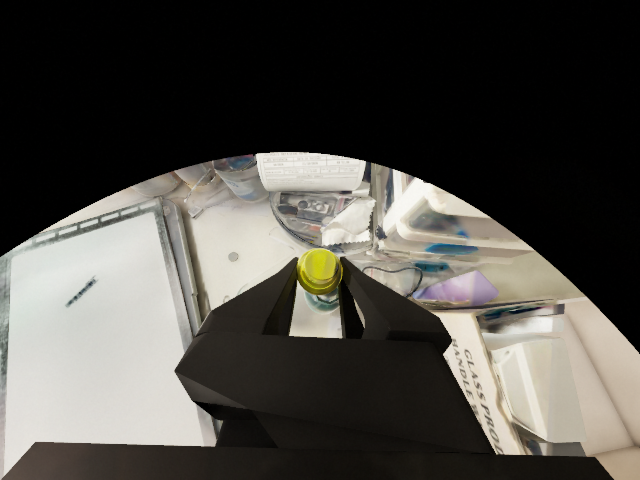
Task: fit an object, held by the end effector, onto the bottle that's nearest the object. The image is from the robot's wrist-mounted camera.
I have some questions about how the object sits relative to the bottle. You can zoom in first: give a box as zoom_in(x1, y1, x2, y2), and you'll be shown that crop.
zoom_in(270, 240, 370, 340)
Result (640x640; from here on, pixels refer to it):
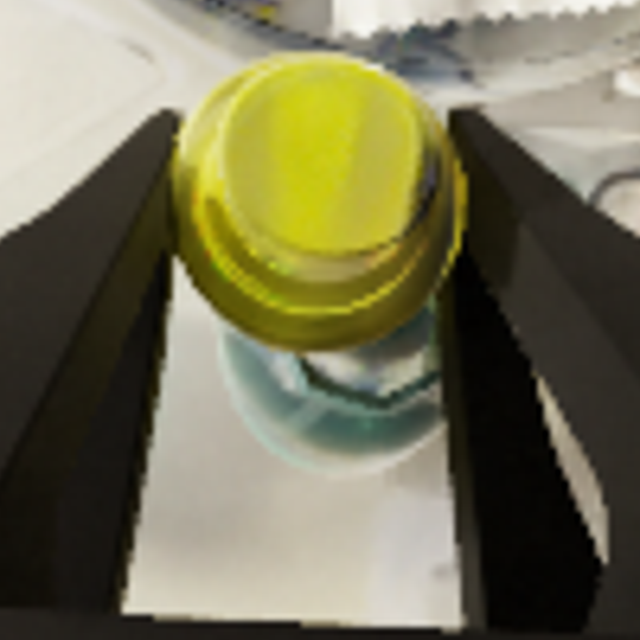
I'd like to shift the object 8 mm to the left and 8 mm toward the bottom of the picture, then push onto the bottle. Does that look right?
Not yet. That move goes the wrong way. Tilt the object's top 5° toward the top of the picture, pivoting on its bottom. Move the object 8 mm to the right and 8 mm toward the bottom of the picture. Then slide it straight on.
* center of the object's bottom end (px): [307, 221]
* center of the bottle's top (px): [374, 305]
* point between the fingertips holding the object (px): [311, 157]
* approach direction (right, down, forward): [-0.06, 0.35, 0.93]
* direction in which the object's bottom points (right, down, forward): [-0.04, 0.27, 0.96]
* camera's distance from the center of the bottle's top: 14.8 cm
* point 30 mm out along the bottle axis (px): [406, 267]
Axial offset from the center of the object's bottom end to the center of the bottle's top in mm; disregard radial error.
Can't tell exactly from nearly end-on: probably 7 to 23 mm. A side view would settle it.
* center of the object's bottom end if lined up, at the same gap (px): [382, 295]
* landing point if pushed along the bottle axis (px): [303, 235]
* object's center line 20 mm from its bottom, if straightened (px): [317, 183]
